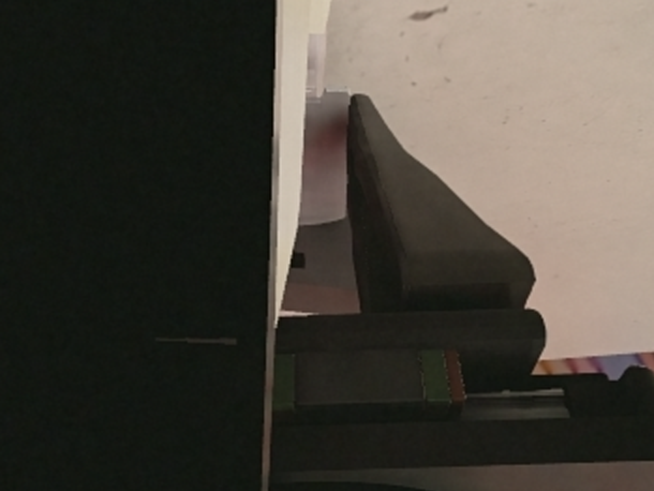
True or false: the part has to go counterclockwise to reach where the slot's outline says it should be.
False.

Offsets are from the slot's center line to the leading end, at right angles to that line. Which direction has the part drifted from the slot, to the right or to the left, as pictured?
It has drifted to the right.

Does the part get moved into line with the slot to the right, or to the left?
left

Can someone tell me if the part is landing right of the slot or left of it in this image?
It's landing right of it.

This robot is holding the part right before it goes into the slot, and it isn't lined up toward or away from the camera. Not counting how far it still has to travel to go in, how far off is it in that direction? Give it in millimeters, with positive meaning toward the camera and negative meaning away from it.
-9.6 mm

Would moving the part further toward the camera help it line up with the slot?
Yes

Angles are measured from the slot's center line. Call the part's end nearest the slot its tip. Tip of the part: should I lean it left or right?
Left.
